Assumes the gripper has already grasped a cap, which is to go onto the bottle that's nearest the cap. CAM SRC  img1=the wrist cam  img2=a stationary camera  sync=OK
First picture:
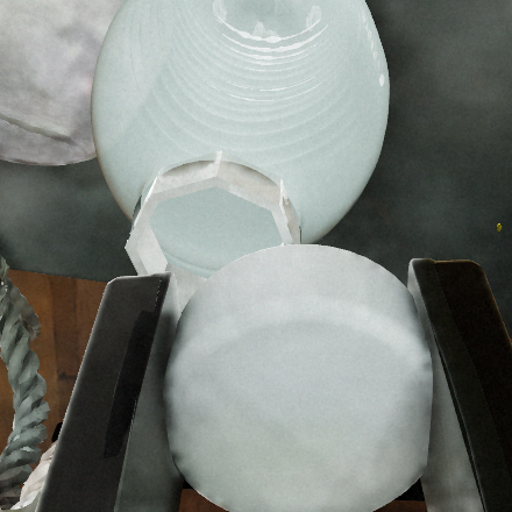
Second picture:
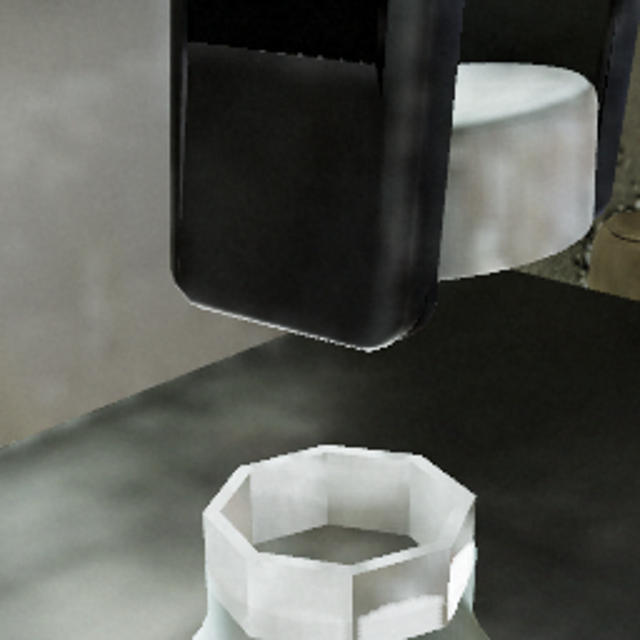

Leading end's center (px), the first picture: (302,355)
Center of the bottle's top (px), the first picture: (213,254)
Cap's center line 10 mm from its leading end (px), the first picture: (303,415)
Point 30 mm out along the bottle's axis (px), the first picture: (184,412)
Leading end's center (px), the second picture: (416,234)
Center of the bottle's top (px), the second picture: (338,503)
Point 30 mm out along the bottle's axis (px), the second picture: (339,175)
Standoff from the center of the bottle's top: 21.6 mm
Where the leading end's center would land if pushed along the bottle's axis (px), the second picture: (408,451)
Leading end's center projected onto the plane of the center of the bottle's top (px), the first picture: (300,252)

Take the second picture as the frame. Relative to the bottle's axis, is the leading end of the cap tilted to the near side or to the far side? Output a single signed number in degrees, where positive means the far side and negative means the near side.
-2.7

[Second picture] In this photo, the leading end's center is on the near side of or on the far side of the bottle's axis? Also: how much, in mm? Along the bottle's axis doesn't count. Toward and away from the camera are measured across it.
Far side, 10.6 mm

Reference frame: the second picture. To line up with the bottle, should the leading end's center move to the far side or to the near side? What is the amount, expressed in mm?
Near side, 10.6 mm

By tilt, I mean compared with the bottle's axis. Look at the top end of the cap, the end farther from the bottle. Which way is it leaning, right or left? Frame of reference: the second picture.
Left

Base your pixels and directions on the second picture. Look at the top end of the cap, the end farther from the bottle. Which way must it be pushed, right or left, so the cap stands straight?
Right

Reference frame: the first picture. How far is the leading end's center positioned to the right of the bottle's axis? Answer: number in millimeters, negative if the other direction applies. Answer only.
12.3
